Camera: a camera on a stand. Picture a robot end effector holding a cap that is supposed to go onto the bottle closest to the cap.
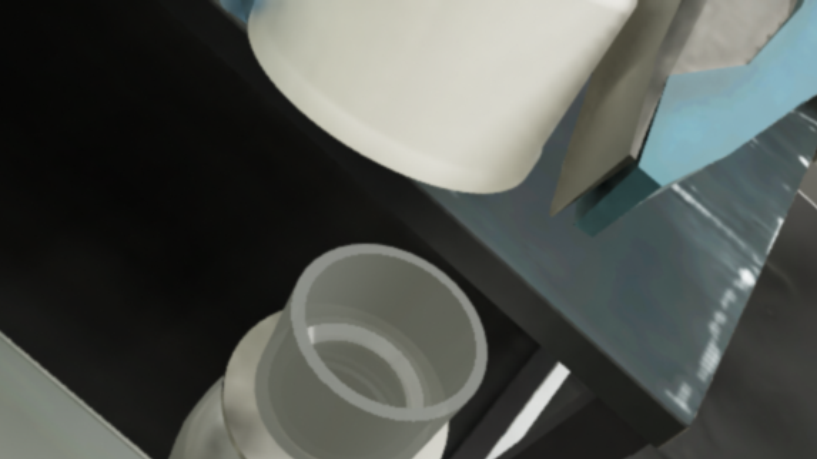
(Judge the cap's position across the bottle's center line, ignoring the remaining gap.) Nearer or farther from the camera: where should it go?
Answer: nearer
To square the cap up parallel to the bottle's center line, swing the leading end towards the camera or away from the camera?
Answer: Away
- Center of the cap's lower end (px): (401, 87)
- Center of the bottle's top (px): (395, 326)
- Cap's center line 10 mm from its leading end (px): (435, 23)
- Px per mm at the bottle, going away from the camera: 4.6
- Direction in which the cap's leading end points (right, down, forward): [-0.50, 0.65, 0.57]
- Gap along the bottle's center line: 36.3 mm
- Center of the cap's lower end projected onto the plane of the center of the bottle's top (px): (320, 250)
